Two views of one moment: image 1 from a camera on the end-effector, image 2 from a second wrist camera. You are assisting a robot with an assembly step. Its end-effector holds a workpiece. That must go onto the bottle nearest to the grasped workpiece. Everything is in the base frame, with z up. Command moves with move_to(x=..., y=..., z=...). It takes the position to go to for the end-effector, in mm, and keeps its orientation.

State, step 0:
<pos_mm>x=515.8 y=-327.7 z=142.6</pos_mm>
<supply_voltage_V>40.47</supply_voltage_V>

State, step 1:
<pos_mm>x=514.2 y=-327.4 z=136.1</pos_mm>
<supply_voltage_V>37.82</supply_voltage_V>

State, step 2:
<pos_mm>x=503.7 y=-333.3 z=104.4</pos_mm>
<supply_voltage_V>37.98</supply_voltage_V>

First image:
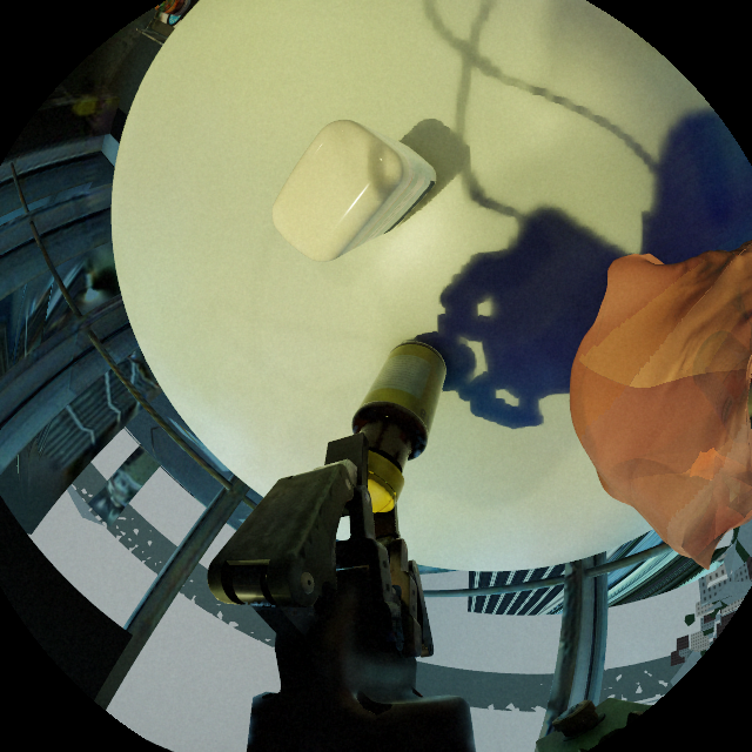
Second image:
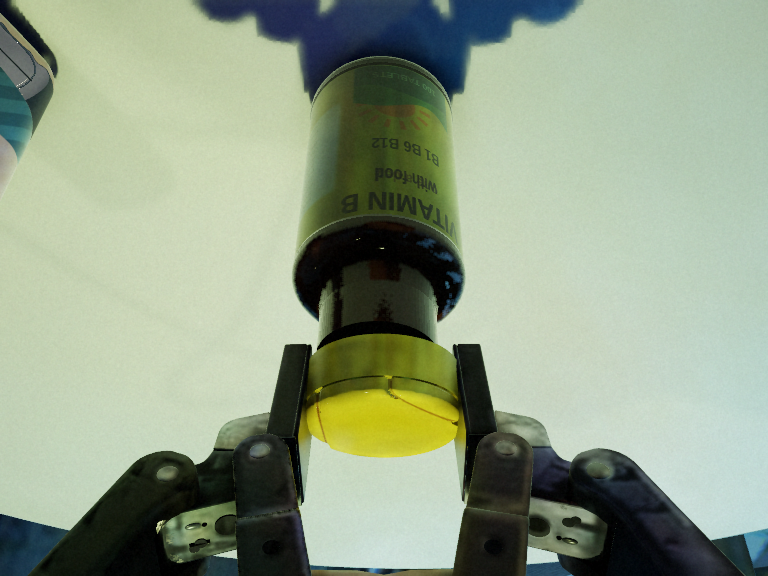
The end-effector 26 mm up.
move_to(x=503.7, y=-333.3, z=130.4)
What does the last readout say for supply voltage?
37.98 V
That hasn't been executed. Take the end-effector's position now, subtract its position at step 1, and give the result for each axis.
x=-10.5 y=-5.9 z=-31.7
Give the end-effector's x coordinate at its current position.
503.7
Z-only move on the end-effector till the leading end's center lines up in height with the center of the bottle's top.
move_to(x=503.7, y=-333.3, z=101.2)
